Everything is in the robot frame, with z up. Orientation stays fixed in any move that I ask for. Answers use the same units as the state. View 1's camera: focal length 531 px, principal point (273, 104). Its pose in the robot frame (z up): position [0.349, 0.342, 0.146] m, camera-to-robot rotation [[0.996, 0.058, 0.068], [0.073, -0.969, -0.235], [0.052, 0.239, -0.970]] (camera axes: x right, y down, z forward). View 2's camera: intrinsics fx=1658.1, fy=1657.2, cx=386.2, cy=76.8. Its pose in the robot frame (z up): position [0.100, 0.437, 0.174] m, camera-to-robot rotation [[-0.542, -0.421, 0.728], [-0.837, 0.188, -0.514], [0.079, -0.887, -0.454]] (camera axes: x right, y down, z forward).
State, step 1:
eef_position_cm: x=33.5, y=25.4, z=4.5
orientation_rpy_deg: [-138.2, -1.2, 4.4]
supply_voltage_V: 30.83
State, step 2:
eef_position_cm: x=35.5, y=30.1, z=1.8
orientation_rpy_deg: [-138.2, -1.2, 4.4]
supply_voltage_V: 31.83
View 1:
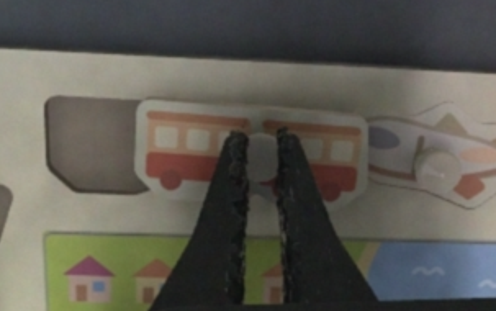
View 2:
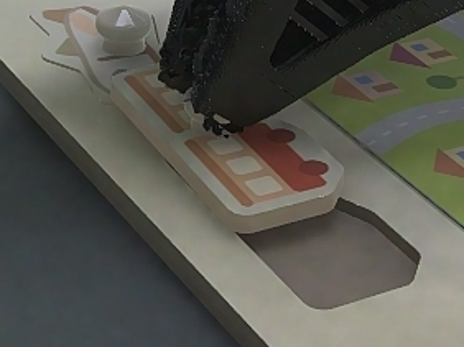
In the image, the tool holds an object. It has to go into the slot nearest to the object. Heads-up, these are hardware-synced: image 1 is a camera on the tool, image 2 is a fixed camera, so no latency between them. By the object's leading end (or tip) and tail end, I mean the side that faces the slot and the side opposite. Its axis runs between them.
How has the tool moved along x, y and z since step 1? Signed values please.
x=2.0, y=4.7, z=-2.7
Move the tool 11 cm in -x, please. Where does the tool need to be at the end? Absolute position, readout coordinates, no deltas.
x=24.5, y=30.1, z=1.8
